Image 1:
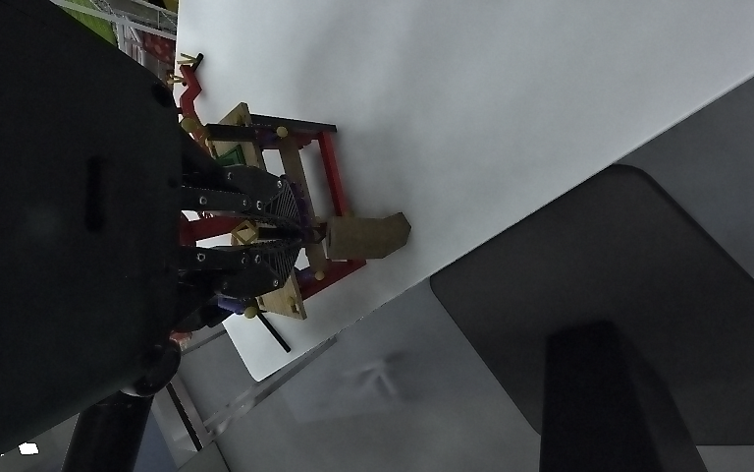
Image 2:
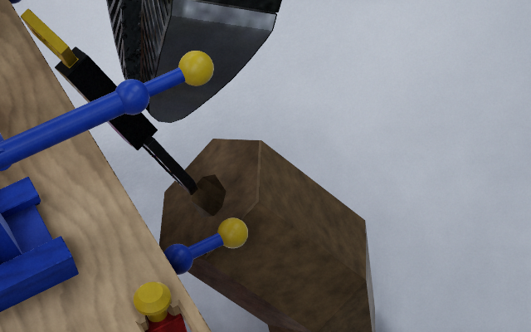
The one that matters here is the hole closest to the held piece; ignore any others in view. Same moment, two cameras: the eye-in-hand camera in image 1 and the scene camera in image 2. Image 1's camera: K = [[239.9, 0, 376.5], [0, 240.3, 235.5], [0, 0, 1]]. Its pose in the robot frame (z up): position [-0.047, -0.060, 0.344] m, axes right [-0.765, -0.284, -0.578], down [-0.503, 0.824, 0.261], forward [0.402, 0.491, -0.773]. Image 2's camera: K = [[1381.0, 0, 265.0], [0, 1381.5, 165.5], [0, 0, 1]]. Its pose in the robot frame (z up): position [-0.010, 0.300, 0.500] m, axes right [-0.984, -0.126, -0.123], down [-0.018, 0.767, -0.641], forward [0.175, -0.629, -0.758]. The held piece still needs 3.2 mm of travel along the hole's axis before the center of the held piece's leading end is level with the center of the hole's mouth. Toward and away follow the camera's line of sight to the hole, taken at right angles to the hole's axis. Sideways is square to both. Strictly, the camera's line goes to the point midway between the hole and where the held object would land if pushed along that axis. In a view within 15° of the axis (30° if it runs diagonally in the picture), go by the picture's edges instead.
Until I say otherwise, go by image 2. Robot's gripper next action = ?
Swing the held piece's rear end 9° down in the image, pivoting on its leading end. Shift the held piece 0.001 m up in the image and 0.002 m closer to the camera. Then push it straight in.

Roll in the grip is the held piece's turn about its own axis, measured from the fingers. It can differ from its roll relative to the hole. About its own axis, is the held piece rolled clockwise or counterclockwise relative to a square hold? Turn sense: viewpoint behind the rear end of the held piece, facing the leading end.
Counterclockwise

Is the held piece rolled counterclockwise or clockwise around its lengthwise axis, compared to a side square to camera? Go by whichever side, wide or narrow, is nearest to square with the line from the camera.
Counterclockwise

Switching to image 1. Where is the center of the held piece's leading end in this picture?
[325, 236]

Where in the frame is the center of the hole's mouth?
[329, 237]

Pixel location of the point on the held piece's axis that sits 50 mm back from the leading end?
[266, 233]

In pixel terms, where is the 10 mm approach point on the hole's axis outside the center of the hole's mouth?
[318, 237]

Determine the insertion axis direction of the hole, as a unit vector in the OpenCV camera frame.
[0.92, 0.02, 0.39]

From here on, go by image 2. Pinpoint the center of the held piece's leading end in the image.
[194, 191]

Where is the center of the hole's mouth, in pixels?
[208, 196]

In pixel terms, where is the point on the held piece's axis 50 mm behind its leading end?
[85, 76]

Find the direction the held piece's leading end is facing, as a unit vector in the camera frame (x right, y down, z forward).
[0.55, 0.62, 0.57]

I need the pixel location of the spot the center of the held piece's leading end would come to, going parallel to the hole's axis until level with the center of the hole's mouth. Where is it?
[202, 197]

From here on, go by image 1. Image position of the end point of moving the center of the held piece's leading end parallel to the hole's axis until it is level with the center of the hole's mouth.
[329, 236]

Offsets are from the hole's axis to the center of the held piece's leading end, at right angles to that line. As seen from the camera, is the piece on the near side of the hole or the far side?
far

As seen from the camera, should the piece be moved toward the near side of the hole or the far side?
near

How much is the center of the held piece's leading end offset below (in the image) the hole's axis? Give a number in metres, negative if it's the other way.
-0.002

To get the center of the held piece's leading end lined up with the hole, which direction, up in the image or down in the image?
Down
